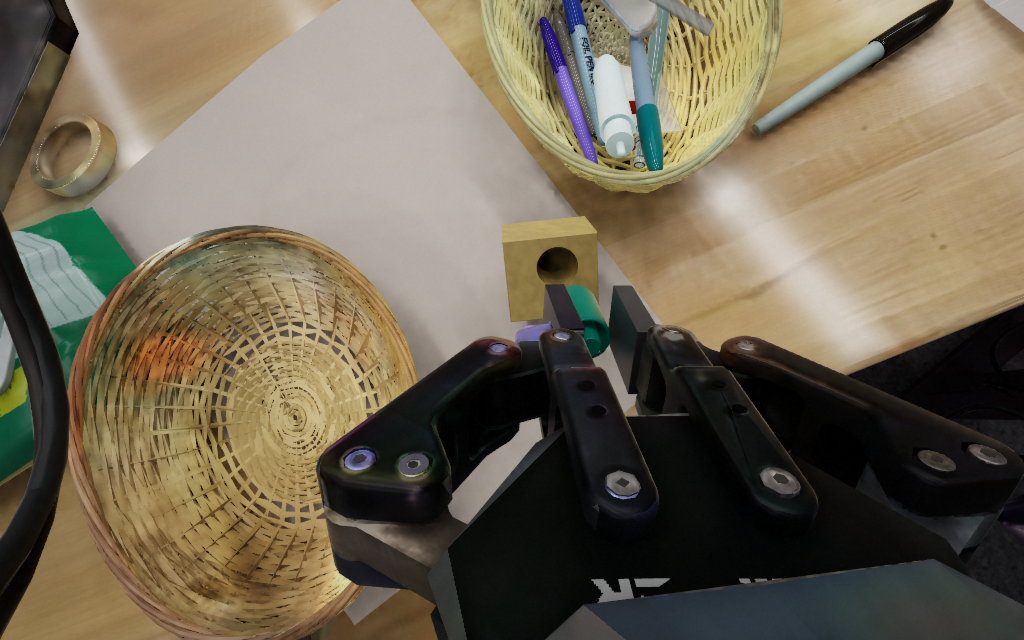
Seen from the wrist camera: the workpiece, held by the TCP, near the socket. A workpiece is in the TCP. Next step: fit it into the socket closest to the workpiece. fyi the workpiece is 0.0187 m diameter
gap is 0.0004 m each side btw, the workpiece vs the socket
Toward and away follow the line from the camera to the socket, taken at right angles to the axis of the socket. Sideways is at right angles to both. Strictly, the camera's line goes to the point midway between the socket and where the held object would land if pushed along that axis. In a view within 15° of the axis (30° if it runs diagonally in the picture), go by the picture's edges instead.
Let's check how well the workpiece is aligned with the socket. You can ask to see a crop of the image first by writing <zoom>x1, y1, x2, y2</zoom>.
<zoom>500, 210, 660, 370</zoom>
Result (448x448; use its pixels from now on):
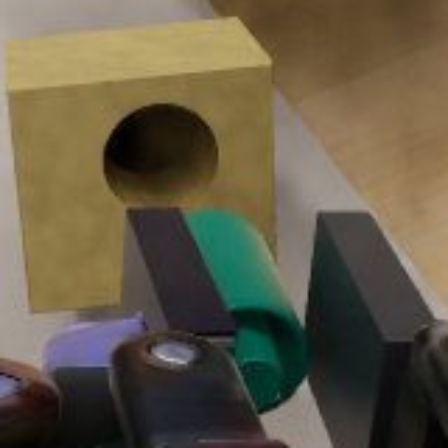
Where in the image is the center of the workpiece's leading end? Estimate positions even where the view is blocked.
(206, 270)
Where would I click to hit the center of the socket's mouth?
(160, 160)
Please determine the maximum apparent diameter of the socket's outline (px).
117 px
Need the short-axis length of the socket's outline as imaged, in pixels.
109 px
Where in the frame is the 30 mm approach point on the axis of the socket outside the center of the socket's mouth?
(184, 224)
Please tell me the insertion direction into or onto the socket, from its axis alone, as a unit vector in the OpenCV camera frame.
[-0.03, -0.42, 0.91]
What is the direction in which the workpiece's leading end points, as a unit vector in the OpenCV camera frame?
[-0.04, -0.41, 0.91]
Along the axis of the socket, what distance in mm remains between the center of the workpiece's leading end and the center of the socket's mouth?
35 mm
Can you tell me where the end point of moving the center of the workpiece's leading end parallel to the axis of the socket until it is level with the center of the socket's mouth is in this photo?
(175, 190)
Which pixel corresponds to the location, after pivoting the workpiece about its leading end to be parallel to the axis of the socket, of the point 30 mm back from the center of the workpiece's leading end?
(242, 364)
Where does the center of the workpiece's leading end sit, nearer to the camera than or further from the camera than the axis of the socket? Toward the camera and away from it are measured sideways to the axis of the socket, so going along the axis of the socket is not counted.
further
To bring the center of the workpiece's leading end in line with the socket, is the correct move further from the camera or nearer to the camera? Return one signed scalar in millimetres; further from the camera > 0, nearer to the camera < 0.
-6
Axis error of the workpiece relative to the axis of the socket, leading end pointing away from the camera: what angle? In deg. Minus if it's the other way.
0
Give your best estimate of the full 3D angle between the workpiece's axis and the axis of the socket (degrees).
1 deg
